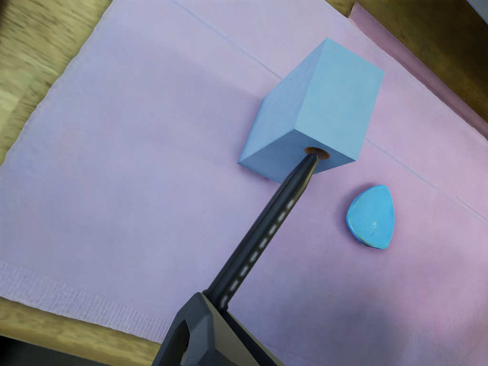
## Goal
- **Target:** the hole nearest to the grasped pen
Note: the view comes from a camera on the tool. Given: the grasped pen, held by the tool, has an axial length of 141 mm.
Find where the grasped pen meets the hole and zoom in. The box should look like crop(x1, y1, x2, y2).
crop(220, 110, 360, 250)
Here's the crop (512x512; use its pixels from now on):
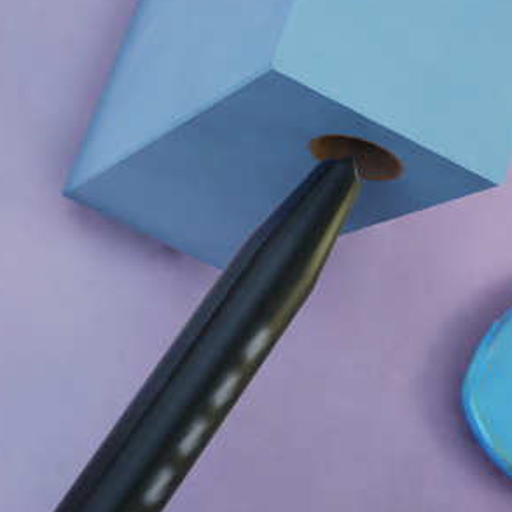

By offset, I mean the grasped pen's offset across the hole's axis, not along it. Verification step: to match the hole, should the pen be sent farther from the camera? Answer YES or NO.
YES

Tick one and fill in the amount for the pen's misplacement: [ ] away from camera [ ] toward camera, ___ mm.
Toward camera, 5.9 mm

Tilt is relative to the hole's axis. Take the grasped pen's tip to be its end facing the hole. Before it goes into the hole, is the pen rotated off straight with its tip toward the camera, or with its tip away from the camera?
It's rotated with its tip toward the camera.

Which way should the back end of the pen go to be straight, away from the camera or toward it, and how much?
Toward the camera, 4.1 degrees.

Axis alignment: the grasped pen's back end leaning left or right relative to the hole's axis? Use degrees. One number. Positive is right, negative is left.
-15.0

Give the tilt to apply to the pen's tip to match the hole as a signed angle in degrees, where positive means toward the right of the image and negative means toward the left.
-15.0°

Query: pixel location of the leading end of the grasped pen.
[352, 156]

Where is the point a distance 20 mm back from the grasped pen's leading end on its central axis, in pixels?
[262, 287]

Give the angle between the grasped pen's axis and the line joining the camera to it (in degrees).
72.5

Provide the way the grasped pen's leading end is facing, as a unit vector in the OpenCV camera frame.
[0.57, -0.81, 0.13]

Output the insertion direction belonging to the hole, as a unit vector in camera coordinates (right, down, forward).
[0.35, -0.90, 0.25]

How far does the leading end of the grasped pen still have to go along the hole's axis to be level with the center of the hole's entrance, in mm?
2.3 mm

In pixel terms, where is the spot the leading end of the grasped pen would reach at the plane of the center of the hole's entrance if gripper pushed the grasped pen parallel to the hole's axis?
[358, 140]
